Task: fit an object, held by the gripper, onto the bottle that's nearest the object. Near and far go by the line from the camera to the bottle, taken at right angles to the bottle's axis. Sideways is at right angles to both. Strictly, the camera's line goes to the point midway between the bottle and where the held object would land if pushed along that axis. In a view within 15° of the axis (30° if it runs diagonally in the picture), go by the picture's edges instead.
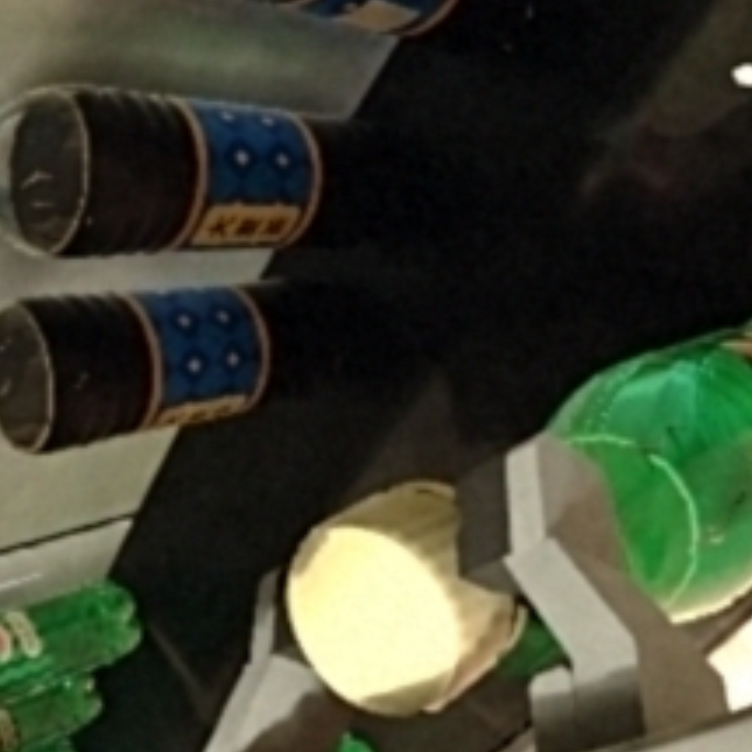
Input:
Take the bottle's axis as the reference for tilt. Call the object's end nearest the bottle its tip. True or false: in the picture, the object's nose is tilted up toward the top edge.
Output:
True
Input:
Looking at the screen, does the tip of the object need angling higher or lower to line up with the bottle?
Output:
Lower
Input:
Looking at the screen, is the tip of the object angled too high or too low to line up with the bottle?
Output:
Too high
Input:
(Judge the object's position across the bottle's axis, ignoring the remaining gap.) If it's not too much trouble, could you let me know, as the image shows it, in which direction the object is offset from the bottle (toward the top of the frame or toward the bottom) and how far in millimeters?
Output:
Toward the top of the frame, 8.3 mm
